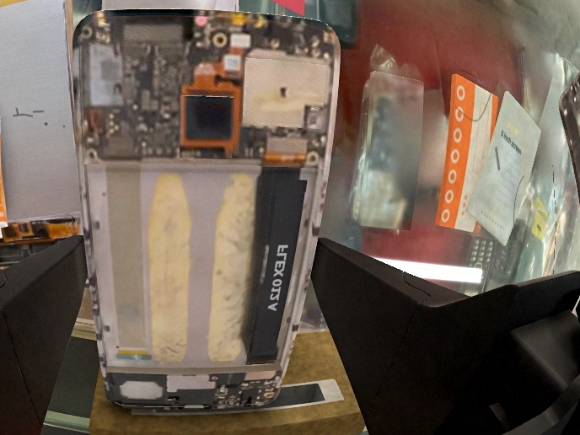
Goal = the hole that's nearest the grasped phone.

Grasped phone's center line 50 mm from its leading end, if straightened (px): [198, 310]
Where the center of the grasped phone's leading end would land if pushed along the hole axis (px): [191, 407]
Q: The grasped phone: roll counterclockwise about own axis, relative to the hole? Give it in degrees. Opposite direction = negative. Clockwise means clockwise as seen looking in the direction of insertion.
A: -1
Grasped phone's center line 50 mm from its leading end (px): [197, 311]
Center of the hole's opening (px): [241, 400]
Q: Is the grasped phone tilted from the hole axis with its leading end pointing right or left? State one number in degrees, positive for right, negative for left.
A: 0
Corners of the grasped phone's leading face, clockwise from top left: [117, 397], [264, 395], [267, 406], [115, 408]
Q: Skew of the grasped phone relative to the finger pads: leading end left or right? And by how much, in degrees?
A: Right, 1 degree
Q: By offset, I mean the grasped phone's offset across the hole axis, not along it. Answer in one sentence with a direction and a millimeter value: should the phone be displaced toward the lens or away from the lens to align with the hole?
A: It should be displaced 7.0 mm away from the lens.
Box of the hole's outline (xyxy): [153, 383, 325, 412]
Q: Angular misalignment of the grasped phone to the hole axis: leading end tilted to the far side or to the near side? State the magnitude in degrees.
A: 0 degrees
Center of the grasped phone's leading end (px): [192, 404]
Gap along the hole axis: 2.3 mm
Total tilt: 0 degrees
